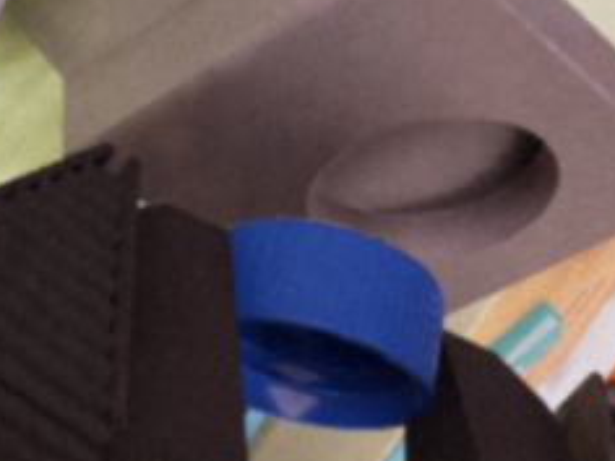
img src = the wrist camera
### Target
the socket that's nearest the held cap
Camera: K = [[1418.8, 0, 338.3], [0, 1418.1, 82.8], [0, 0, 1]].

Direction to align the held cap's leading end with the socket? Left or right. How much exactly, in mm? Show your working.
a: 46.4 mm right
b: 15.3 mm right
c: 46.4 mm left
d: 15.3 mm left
Leading end at (325, 273), socket at (433, 194)
Gap along the axis ≈ 11.8 mm
Pushed straight in, it lands at (316, 196)
Its miss has a component of 116.3 px left
Scale that way ≈ 7.59 px/mm
Offset = 116.3 / 7.59 = 15.3 mm
Final answer: b

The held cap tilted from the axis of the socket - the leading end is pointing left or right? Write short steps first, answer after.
Leading end at (325, 273)
10 mm back along its center line: (307, 346)
If it were straight, that would be at (333, 344)
The difference has a component of 26.1 px left
At about 8.22 px/mm, that's 26.1 / 8.22 = 3.2 mm
Its back end leans asin(3.2 / 10) = 19° that way, so its leading end points right
Final answer: Right

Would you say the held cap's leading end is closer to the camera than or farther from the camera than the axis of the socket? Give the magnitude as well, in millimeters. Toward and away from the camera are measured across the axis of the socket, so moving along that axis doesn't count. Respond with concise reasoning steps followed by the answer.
Leading end at (325, 273), socket at (433, 194)
Gap along the axis ≈ 11.8 mm
Pushed straight in, it lands at (316, 196)
Its miss has a component of 15.4 px closer to the camera
Scale that way ≈ 4.26 px/mm
Offset = 15.4 / 4.26 = 3.6 mm
Final answer: 3.6 mm closer

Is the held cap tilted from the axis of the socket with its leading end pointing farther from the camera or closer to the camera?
Closer
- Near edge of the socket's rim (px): (426, 118)
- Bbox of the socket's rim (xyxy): [307, 116, 559, 263]
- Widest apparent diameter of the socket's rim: 255 px
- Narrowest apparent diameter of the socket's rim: 142 px
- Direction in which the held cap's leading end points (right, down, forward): [0.21, -0.82, 0.54]
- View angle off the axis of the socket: 56 degrees
